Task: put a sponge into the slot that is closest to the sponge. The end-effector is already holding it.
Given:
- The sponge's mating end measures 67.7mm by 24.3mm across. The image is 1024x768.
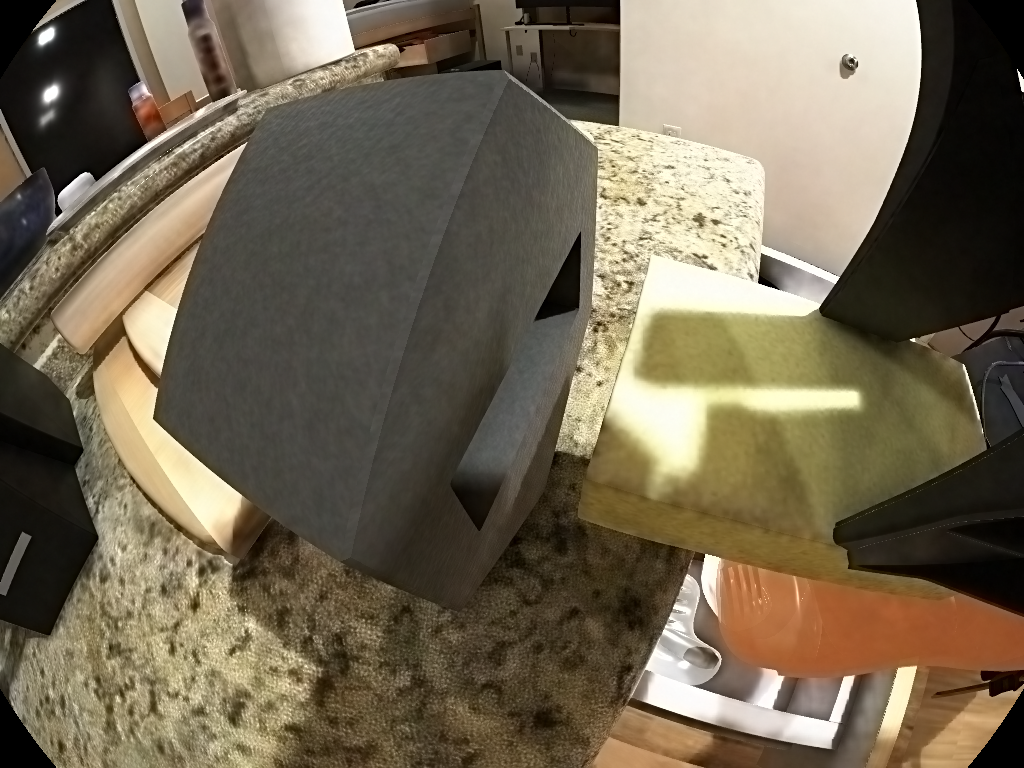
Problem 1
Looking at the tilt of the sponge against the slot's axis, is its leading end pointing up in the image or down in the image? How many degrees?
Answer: 0°
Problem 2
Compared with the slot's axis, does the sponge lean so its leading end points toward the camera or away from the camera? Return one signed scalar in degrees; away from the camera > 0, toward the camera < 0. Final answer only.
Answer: -1
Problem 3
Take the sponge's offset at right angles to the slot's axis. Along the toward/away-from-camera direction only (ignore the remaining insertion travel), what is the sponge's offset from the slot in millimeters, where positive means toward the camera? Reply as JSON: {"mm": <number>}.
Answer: {"mm": -9}
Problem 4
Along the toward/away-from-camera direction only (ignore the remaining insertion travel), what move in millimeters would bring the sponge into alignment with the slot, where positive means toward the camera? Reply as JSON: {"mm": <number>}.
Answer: {"mm": 9}
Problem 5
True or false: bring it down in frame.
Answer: True
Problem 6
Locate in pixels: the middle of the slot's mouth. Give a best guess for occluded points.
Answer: (535, 368)
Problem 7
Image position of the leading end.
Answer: (620, 373)
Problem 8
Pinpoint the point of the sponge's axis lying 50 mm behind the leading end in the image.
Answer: (808, 427)
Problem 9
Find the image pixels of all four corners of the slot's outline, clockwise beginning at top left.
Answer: (581, 229), (579, 309), (479, 532), (449, 484)
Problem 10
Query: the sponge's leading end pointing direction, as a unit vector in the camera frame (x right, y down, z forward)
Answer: [-0.92, -0.26, 0.29]
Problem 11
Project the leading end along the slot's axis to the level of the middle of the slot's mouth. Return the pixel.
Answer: (548, 354)
